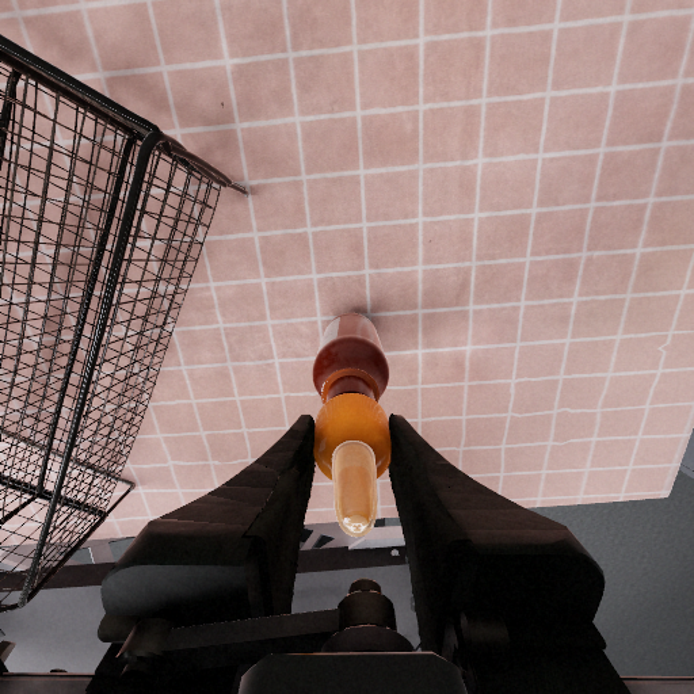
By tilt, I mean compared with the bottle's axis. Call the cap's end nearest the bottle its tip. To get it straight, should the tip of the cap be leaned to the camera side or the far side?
Lean it 4° to the camera side.
